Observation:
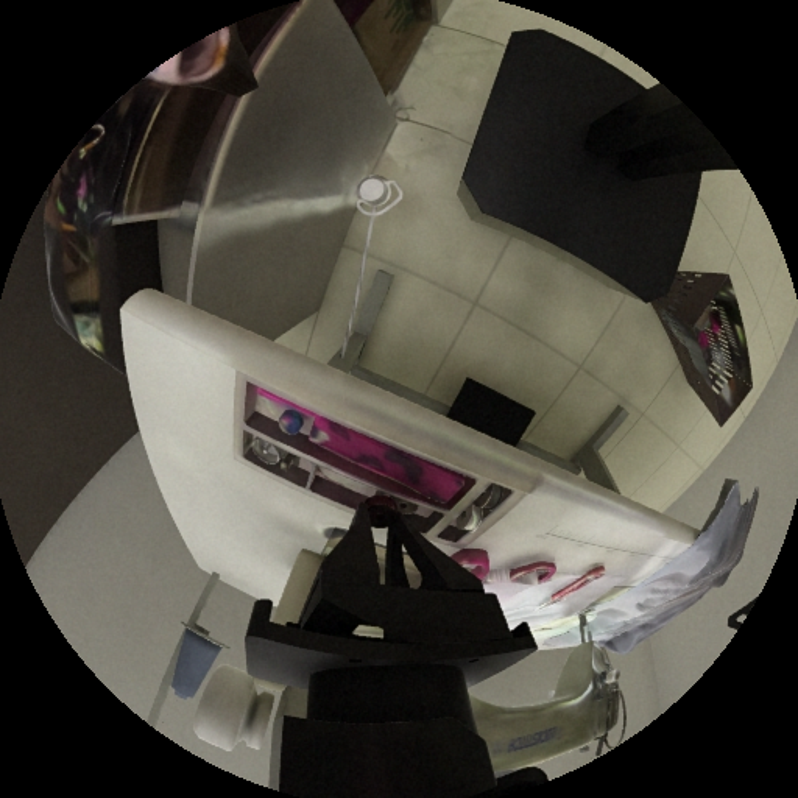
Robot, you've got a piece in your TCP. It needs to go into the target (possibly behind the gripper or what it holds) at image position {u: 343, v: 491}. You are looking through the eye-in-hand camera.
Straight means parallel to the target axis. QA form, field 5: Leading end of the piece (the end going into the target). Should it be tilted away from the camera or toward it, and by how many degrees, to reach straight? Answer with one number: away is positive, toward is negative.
-10.4°

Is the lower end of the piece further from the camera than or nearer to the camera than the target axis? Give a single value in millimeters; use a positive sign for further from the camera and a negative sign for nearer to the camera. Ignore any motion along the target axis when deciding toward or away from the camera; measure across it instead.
-8.4

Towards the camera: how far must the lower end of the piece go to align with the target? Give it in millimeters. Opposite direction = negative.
-8.4

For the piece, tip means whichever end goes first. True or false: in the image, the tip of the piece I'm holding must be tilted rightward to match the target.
True

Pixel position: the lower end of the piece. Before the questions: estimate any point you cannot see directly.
[379, 507]

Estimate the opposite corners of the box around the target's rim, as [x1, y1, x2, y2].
[308, 464, 382, 514]

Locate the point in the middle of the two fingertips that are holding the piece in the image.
[377, 514]

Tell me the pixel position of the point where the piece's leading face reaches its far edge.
[376, 518]

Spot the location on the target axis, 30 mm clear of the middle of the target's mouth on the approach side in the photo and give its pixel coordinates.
[329, 529]

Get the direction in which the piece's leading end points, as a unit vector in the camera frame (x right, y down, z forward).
[-0.05, -0.40, 0.92]

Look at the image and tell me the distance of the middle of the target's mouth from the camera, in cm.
18.7 cm

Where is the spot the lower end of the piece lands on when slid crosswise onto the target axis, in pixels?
[339, 502]

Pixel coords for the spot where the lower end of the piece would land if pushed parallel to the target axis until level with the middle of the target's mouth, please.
[382, 495]
